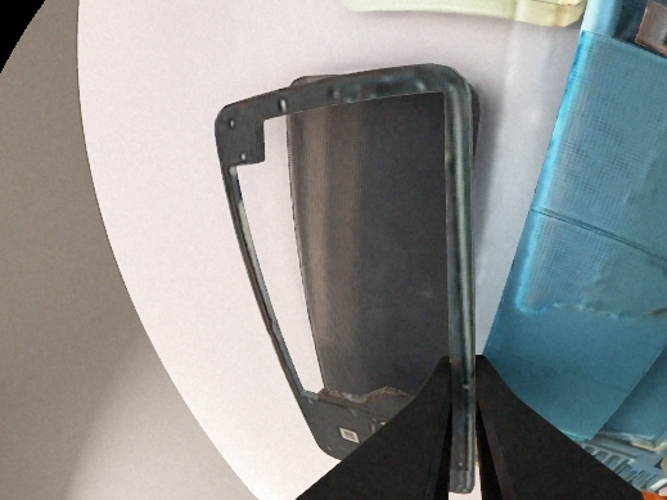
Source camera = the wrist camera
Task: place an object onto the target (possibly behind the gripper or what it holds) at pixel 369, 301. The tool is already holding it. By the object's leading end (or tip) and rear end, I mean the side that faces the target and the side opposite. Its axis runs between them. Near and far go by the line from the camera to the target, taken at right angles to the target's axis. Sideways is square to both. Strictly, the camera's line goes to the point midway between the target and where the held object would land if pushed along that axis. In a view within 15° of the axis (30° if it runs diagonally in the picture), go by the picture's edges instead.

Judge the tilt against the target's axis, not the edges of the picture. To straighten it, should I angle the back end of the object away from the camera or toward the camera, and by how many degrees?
Away from the camera, 5 degrees
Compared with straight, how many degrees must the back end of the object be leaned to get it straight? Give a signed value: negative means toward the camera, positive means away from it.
+5°
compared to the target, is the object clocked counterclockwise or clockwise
counterclockwise
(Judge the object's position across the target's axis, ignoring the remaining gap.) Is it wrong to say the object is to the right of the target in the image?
No
